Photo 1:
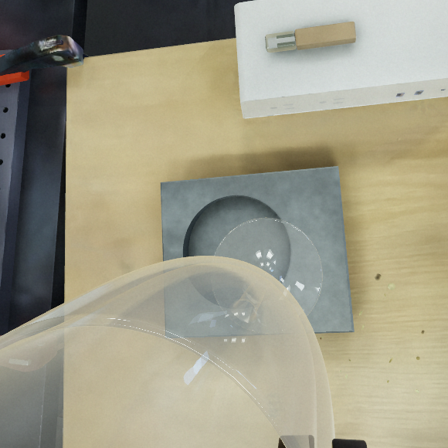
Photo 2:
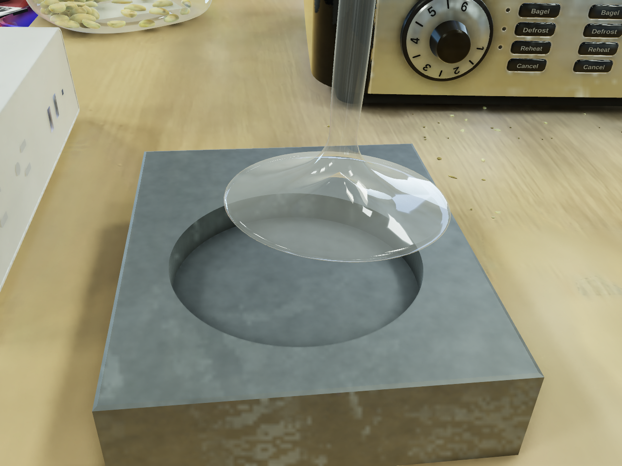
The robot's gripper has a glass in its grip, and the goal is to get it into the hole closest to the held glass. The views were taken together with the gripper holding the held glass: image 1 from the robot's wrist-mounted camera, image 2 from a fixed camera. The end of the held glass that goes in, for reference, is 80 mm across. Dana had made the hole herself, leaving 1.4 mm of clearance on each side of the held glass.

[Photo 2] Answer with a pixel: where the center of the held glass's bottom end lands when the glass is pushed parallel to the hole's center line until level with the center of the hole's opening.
(335, 217)
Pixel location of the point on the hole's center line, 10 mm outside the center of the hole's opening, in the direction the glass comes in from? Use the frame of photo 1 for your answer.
(231, 252)
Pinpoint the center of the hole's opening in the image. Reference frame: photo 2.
(296, 257)
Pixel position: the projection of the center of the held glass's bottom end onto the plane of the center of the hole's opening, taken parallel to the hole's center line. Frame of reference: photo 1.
(268, 272)
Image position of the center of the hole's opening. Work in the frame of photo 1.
(235, 251)
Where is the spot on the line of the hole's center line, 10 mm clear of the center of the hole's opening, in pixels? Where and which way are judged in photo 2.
(297, 232)
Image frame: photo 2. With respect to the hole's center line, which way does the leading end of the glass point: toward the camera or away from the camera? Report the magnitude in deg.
4° toward
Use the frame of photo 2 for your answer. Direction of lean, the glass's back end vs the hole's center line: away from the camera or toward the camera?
Away
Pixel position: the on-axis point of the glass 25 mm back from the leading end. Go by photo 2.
(342, 136)
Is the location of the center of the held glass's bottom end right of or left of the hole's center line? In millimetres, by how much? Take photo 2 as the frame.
12.9 mm right
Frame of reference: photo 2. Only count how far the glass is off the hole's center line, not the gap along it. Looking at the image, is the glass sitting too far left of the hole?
No
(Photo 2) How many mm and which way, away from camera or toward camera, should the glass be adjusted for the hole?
25.6 mm toward the camera.
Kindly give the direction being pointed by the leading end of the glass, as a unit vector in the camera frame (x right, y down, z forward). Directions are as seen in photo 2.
[-0.06, 0.86, 0.51]
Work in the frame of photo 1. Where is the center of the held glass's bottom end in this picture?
(266, 274)
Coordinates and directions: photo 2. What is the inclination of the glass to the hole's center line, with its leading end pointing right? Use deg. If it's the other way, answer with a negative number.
-2
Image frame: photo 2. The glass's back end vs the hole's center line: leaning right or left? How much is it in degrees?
2° right
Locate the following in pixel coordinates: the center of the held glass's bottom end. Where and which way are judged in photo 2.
(336, 201)
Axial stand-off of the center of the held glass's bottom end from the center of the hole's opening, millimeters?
6.5 mm
